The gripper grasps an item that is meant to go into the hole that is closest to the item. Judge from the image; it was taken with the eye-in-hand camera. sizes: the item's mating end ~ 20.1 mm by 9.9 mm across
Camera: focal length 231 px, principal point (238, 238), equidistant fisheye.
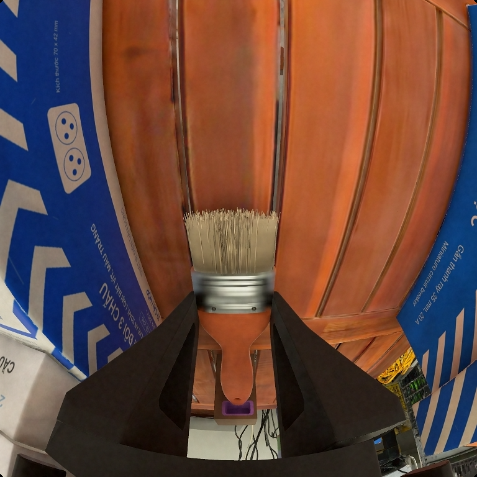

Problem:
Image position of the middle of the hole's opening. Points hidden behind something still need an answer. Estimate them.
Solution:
(237, 408)
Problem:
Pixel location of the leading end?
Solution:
(238, 401)
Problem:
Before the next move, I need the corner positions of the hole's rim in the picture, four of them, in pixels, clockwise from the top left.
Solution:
(225, 402), (250, 401), (250, 413), (225, 413)
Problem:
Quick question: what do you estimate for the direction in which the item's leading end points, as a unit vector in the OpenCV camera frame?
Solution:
[0.01, 0.89, 0.45]
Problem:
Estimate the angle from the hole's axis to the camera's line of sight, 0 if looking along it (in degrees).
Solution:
13°
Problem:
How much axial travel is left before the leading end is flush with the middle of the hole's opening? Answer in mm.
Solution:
Hard to tell from nearly end-on: about 0 to 9 mm. A look from the side would help.
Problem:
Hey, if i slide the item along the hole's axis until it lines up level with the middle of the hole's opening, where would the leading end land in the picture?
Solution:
(238, 403)
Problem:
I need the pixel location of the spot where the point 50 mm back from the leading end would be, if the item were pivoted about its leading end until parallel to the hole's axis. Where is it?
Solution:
(236, 384)
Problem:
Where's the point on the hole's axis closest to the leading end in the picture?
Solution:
(237, 406)
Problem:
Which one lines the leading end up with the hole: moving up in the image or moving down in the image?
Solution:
down
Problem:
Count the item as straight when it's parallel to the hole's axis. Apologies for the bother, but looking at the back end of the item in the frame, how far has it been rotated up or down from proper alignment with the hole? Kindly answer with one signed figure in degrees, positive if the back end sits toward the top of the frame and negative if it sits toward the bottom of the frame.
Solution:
+9°
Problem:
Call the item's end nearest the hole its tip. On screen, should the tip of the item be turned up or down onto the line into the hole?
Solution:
up
